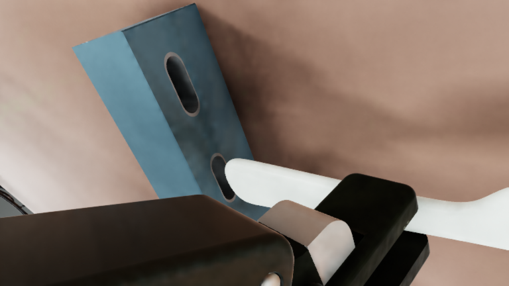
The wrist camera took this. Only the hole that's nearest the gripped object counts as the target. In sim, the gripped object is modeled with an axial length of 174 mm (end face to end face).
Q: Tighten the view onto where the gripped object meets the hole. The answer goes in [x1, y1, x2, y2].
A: [190, 90, 380, 280]
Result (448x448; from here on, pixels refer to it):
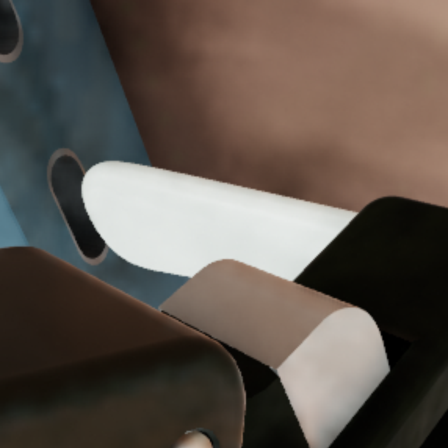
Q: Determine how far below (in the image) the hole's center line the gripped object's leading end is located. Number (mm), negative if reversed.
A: -0.3
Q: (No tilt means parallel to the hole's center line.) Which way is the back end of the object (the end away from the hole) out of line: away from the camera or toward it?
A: Toward it
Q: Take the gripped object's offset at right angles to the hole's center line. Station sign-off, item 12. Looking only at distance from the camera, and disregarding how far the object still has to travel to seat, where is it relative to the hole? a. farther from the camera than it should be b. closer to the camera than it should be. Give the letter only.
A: b
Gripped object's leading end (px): (92, 208)
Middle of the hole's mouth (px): (80, 208)
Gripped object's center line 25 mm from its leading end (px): (186, 227)
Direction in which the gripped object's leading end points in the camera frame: [-0.71, -0.05, 0.70]
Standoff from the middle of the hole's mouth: 8.0 mm
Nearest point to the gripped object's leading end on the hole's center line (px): (108, 212)
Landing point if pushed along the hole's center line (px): (64, 204)
